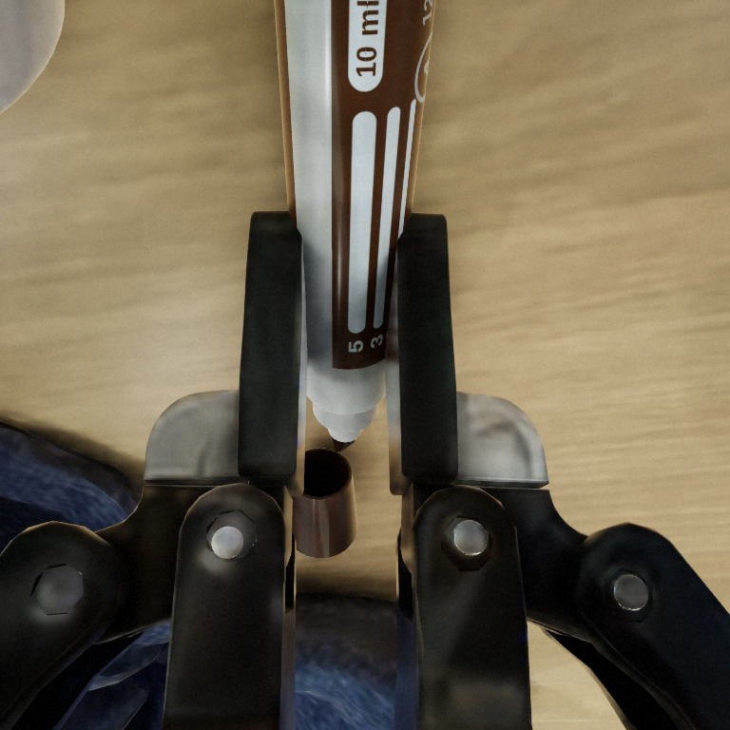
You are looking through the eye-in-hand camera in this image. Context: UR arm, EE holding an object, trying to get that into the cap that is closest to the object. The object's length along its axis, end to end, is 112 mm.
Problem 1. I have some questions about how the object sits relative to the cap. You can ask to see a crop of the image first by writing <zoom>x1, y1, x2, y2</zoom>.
<zoom>210, 340, 540, 670</zoom>
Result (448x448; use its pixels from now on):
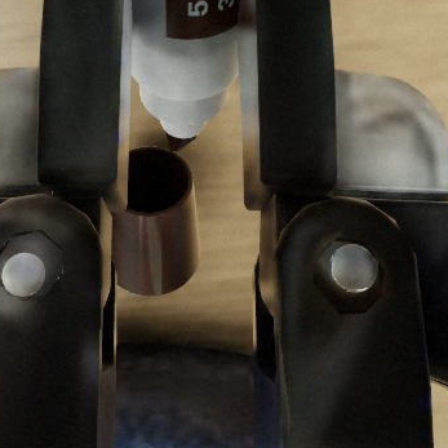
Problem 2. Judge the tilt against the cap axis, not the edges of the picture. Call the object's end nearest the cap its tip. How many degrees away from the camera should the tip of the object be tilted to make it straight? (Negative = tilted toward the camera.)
-3.4°
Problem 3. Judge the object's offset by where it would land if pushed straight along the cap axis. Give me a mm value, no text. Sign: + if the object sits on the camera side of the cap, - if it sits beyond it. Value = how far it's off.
10.7
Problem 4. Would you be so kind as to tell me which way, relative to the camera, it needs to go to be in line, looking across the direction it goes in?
Away from the camera
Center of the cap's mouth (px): (149,179)
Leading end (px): (184,145)
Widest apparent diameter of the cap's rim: 80 px
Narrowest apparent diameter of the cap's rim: 63 px
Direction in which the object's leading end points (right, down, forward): [-0.04, 0.68, 0.73]
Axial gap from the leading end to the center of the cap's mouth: 22.5 mm
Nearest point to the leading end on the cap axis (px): (146,92)
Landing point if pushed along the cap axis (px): (183,230)
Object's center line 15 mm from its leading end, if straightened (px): (185,75)
